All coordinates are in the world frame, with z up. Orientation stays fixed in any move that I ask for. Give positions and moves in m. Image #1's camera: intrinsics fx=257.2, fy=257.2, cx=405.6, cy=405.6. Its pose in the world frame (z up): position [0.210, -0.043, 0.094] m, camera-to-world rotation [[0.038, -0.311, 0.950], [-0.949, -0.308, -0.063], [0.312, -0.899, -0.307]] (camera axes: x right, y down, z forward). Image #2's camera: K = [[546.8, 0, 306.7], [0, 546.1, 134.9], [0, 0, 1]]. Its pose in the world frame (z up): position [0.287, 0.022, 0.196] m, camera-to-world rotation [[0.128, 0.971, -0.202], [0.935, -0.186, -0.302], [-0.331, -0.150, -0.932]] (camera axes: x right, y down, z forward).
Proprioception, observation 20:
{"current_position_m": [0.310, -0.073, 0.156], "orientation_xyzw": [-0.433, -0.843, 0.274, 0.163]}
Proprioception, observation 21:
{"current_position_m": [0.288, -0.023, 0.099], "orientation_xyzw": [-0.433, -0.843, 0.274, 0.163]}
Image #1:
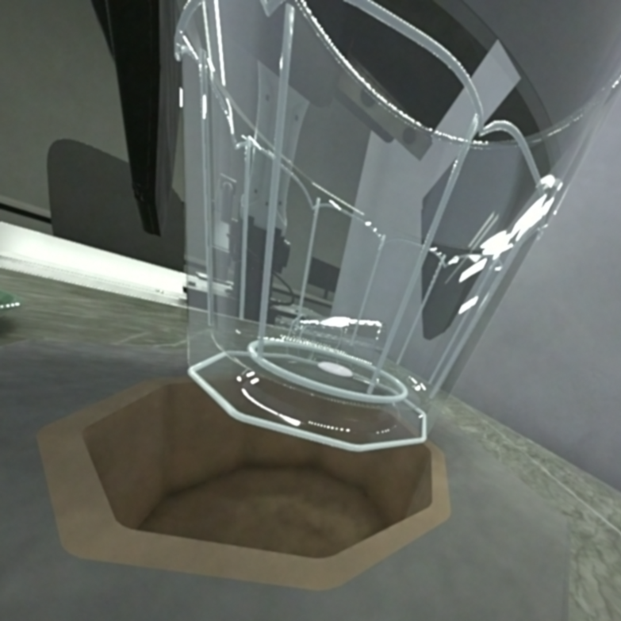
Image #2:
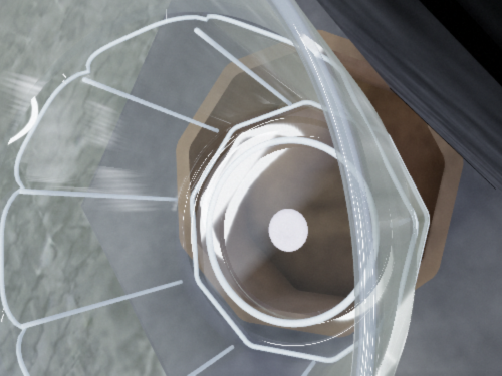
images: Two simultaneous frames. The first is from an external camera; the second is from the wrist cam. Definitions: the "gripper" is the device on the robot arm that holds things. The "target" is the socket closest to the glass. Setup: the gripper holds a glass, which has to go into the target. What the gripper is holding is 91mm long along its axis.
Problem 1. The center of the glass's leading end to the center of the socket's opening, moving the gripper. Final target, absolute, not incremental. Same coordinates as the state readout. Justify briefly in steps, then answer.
Now at [0.288, -0.023, 0.099]
Move by [-0.013, 0.001, -0.006]
x: 0.288 - 0.013 = 0.275
y: -0.023 + 0.001 = -0.022
z: 0.099 - 0.006 = 0.093
Answer: [0.275, -0.022, 0.093]
